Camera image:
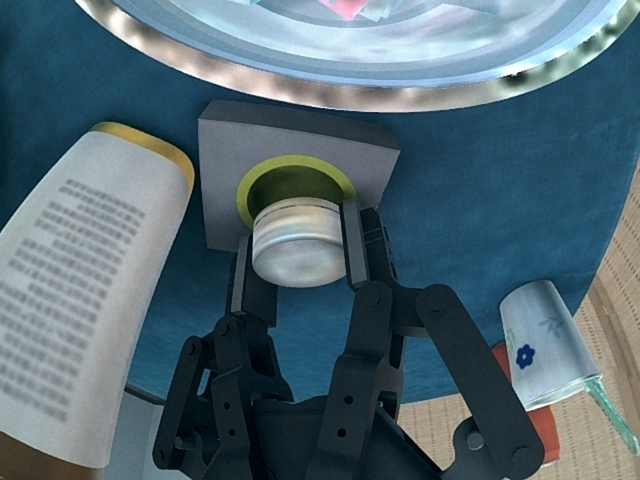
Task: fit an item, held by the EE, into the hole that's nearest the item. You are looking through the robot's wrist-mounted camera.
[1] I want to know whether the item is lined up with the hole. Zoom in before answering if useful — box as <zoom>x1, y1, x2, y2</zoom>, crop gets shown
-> <zoom>210, 80, 430, 300</zoom>
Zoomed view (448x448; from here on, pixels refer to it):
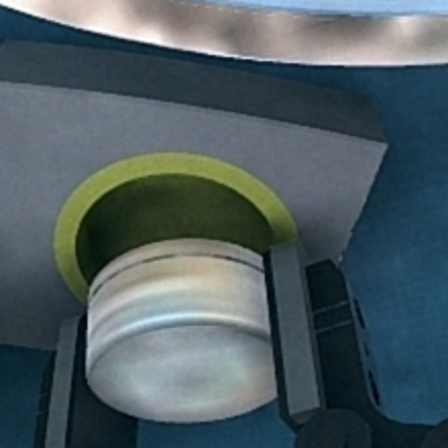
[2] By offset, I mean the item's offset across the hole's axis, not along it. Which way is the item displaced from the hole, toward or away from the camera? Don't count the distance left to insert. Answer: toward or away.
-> away
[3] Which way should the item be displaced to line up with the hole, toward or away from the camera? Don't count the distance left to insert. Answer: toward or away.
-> toward
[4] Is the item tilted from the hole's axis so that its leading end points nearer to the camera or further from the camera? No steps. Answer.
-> nearer
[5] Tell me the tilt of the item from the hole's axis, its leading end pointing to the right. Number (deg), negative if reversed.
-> -6
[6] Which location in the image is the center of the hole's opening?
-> [175, 258]
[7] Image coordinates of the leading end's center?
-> [187, 301]
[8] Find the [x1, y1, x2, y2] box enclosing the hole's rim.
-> [75, 174, 277, 327]
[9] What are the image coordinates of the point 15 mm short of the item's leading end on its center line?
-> [190, 365]
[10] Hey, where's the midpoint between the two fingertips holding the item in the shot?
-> [194, 324]
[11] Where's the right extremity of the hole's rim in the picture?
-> [276, 268]
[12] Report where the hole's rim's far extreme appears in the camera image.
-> [170, 327]
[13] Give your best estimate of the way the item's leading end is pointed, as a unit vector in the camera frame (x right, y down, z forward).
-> [-0.07, -0.84, 0.53]
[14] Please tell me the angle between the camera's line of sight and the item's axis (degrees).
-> 55 deg
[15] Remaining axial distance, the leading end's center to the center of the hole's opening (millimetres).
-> 4.6 mm
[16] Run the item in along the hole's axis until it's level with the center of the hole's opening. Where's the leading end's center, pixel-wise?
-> [188, 286]
